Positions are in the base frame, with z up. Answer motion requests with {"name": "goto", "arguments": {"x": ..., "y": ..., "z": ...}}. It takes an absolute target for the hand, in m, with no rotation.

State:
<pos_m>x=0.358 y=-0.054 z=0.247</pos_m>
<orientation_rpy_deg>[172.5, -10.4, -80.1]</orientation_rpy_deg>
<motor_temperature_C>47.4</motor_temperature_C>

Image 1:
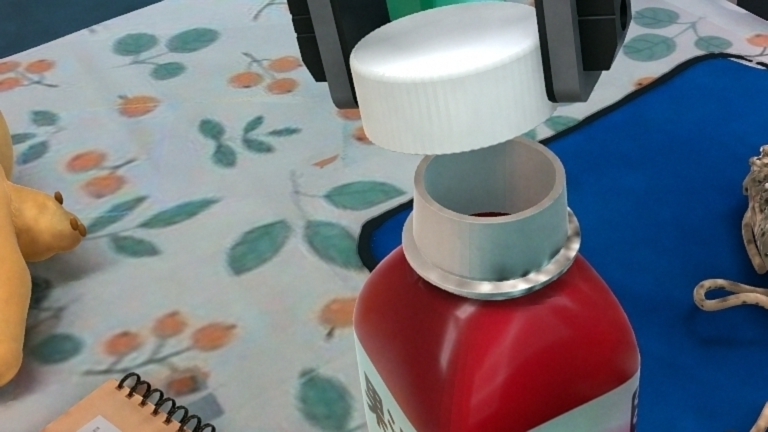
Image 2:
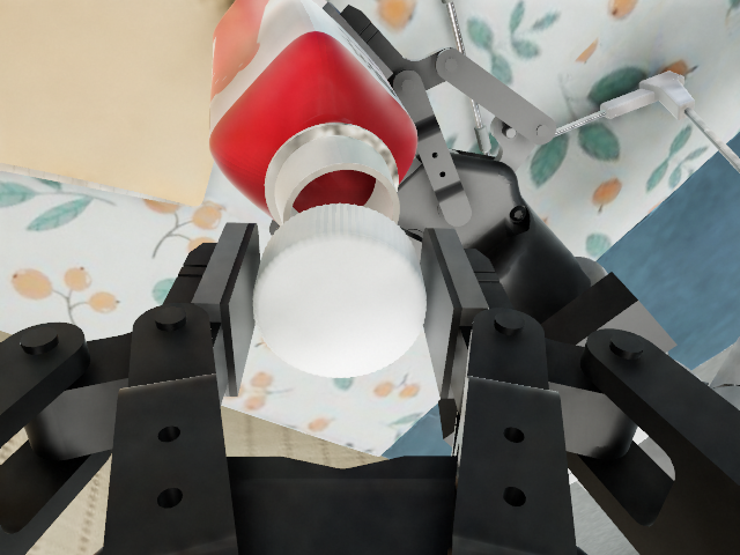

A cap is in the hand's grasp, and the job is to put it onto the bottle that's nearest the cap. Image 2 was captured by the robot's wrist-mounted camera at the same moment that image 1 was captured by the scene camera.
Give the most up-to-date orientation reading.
[172.5, -10.4, -80.1]
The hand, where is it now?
x=0.358 y=-0.054 z=0.247
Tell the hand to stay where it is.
{"name": "goto", "arguments": {"x": 0.358, "y": -0.054, "z": 0.247}}
